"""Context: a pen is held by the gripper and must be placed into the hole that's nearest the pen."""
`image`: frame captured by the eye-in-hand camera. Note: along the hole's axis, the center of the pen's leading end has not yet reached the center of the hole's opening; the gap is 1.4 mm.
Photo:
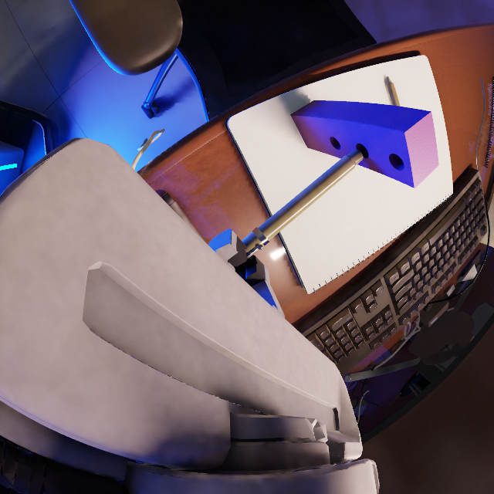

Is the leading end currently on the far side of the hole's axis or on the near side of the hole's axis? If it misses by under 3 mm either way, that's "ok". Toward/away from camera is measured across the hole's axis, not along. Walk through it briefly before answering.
Leading end at (358, 154), hole at (362, 150)
Gap along the axis ≈ 1.4 mm
Pushed straight in, it lands at (360, 153)
Its miss has a component of 3.0 px to the far side
Scale that way ≈ 0.74 px/mm
Offset = 3.0 / 0.74 = 4.1 mm
=> far side
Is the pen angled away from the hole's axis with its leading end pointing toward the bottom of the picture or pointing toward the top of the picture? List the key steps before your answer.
Leading end at (358, 154)
50 mm back along its center line: (306, 198)
If it were straight, that would be at (304, 194)
The difference has a component of 3.8 px toward the bottom of the picture
At about 1.58 px/mm, that's 3.8 / 1.58 = 2.4 mm
Its rear end leans asin(2.4 / 50) = 3° that way, so its leading end points toward the top of the picture
=> up
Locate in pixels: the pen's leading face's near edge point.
(361, 152)
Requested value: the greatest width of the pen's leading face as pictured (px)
13 px
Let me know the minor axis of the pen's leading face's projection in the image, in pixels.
6 px
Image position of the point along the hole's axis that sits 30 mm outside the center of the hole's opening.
(330, 174)
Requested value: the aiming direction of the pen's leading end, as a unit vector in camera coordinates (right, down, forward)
[0.76, -0.64, -0.07]
